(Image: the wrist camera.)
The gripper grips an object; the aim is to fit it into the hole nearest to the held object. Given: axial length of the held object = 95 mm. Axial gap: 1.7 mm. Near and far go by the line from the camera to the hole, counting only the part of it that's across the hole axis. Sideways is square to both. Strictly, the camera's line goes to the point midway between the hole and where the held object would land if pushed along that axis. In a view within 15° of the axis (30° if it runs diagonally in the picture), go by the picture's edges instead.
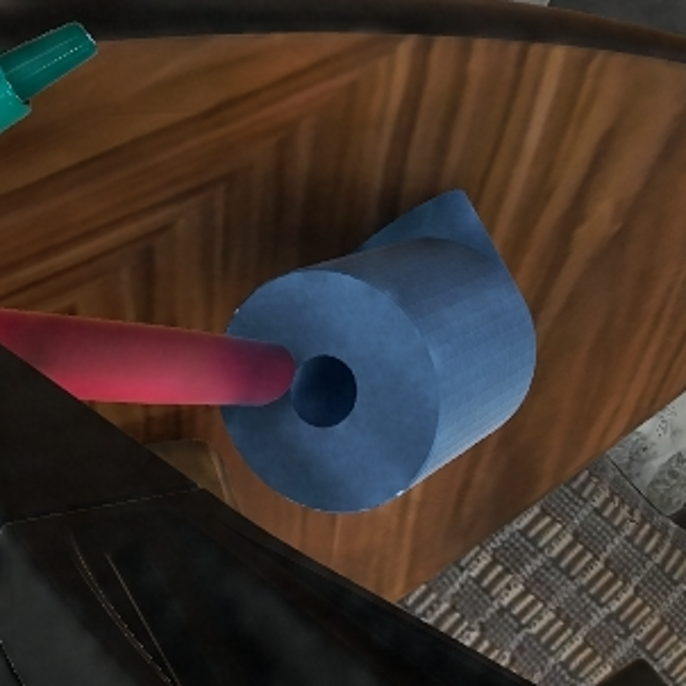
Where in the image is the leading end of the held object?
(276, 372)

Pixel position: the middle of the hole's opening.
(323, 391)

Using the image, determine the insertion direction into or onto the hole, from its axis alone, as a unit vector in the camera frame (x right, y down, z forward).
[0.52, -0.07, 0.85]

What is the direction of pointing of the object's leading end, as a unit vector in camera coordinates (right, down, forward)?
[0.60, 0.15, 0.79]

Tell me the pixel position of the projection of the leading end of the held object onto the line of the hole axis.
(318, 393)

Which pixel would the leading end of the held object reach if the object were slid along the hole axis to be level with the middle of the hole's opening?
(281, 370)

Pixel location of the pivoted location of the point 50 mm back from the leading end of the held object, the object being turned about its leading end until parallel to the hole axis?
(78, 452)

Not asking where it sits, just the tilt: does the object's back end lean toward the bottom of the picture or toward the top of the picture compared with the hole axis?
Up

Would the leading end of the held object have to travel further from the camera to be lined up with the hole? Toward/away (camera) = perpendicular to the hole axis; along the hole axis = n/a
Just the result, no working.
No
